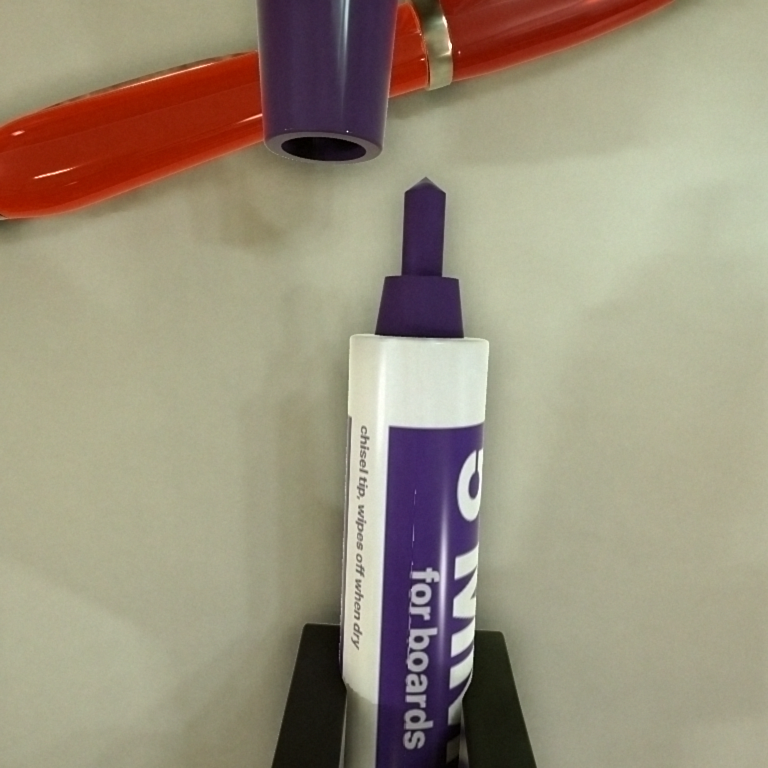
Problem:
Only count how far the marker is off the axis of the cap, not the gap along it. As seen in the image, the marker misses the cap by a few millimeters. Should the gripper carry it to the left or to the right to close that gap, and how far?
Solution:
To the left, 12.8 mm
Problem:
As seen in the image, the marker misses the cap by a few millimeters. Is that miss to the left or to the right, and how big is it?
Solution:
To the right, 12.8 mm
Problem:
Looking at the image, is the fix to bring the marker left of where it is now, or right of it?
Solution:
The fix is to bring it left.
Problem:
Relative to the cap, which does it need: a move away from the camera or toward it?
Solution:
away
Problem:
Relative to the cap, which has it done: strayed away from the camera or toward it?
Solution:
toward
